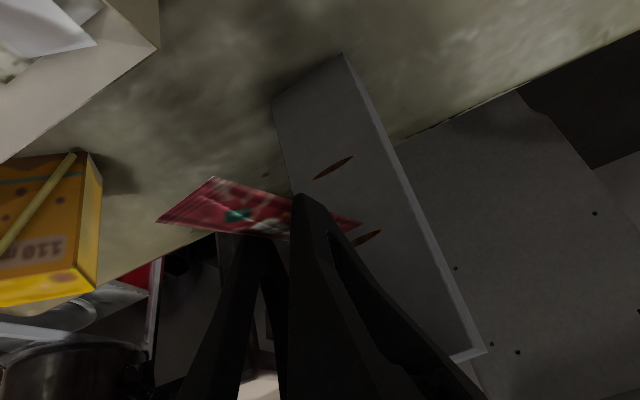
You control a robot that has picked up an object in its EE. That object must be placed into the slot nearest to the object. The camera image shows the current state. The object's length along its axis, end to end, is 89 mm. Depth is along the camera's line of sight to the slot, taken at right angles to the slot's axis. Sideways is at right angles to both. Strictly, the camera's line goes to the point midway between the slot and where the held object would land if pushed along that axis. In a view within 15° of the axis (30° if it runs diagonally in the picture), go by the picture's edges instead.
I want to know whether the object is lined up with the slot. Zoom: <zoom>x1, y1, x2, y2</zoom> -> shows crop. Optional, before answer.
<zoom>140, 80, 410, 350</zoom>
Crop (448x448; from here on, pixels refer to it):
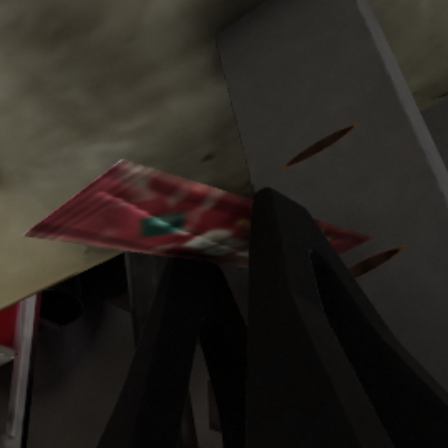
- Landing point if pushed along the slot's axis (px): [352, 267]
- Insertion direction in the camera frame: [0.51, 0.36, 0.78]
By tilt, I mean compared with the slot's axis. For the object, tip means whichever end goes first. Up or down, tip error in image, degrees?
Up 9°
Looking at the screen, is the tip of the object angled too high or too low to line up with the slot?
Too high
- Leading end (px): [335, 256]
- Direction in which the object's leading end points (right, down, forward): [0.51, 0.18, 0.84]
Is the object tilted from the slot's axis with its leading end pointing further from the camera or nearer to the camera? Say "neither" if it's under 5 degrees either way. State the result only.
Further
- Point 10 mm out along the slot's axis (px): [344, 258]
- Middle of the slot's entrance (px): [360, 268]
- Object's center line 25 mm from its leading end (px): [285, 245]
